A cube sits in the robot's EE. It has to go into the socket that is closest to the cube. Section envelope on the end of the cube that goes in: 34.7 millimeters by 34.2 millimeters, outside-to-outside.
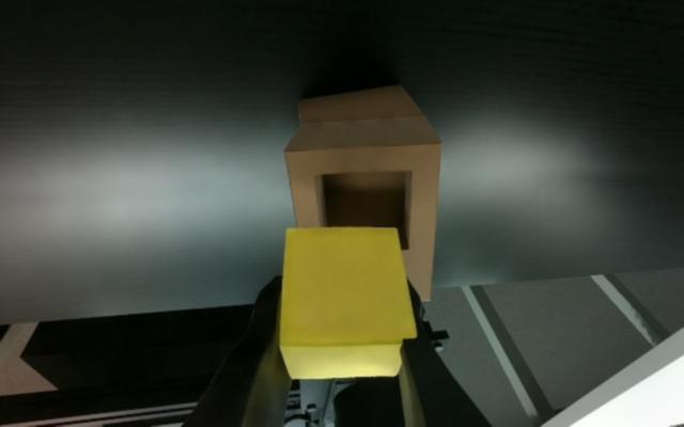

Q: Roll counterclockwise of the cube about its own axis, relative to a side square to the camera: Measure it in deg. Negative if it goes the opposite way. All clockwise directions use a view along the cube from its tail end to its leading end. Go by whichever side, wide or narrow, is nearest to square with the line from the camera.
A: -2

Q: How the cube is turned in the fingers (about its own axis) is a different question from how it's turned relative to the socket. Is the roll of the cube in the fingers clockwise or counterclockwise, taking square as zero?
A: Clockwise

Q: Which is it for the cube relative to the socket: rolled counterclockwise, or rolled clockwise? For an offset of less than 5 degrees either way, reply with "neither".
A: Clockwise

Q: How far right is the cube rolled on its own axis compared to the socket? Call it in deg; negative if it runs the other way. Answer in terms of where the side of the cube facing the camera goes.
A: +6

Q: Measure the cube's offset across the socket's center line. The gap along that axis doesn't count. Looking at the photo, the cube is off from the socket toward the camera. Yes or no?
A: No

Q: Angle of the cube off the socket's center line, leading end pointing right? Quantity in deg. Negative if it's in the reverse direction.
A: -5

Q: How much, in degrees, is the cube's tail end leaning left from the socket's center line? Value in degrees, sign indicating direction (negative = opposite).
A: -5

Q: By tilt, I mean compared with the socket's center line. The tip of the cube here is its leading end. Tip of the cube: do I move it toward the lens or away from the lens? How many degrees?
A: Away from the lens, 22°

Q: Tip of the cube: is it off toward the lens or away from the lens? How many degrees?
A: Toward the lens, 22°
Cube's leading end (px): [340, 255]
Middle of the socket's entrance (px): [364, 214]
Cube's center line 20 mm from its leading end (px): [342, 311]
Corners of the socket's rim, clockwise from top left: [312, 173], [412, 169], [409, 250], [322, 252]
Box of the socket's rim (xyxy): [312, 169, 412, 252]
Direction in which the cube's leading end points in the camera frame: [-0.02, -0.78, 0.62]
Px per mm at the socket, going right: 2.4
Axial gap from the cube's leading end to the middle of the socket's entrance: 27.7 mm
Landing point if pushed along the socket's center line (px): [345, 215]
